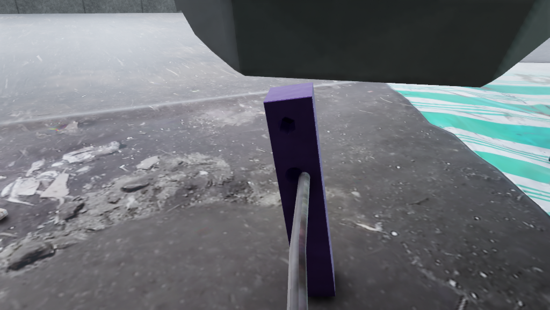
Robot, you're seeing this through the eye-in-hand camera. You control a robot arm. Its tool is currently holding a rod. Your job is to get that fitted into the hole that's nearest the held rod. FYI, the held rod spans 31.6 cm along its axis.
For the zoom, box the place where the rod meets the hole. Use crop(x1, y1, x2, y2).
crop(260, 120, 360, 220)
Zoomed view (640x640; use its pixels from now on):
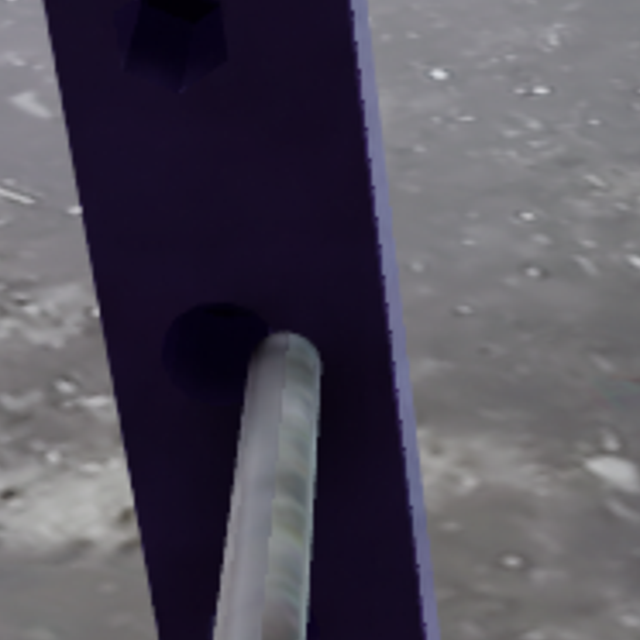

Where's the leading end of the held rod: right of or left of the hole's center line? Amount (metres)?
Right, 0.0068 m

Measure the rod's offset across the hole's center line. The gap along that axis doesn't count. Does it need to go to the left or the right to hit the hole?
left

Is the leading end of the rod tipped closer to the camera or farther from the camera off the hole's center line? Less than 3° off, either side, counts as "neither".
Farther

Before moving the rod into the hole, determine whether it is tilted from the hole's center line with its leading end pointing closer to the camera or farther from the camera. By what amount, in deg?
Farther, 4°

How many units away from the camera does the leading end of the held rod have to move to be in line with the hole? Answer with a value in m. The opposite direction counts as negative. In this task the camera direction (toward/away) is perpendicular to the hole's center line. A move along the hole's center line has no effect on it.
0.0009

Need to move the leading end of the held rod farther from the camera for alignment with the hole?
Yes
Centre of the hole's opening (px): x=220, y=354
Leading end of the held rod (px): x=285, y=355
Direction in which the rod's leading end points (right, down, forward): [0.10, -0.38, 0.92]

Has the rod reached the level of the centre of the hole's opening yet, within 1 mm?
Yes
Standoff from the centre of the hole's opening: 0.0004 m
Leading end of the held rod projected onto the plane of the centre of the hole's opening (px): x=285, y=353
